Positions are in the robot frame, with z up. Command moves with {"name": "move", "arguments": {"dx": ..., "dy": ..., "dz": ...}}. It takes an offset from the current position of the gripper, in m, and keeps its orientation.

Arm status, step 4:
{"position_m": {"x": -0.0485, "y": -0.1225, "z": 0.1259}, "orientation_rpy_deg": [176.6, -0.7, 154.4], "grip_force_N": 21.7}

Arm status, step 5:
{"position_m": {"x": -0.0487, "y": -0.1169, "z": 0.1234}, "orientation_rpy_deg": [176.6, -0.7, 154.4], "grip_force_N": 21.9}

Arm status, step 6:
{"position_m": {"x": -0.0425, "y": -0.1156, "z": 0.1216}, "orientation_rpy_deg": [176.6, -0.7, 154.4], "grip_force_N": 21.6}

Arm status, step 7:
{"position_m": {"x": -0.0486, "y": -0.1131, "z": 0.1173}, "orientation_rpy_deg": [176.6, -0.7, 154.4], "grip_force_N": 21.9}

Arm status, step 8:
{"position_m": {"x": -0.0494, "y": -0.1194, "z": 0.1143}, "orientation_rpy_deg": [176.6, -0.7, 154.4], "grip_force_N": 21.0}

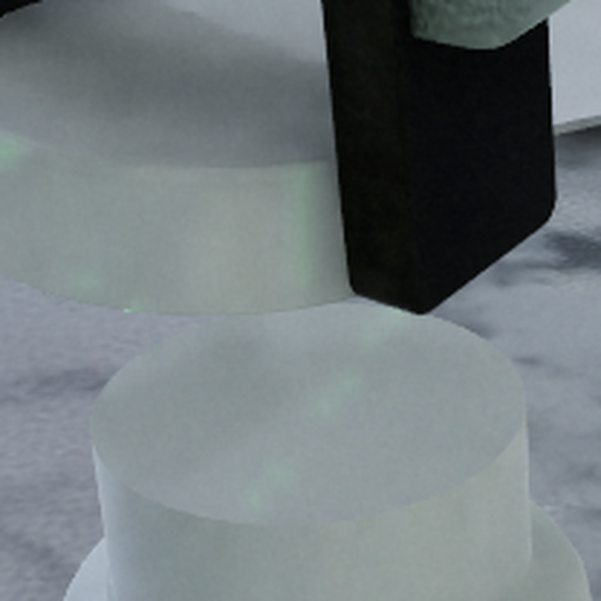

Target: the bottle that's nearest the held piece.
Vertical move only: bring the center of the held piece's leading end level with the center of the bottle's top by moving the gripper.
{"name": "move", "arguments": {"dx": 0.0000, "dy": 0.0000, "dz": -0.0203}}
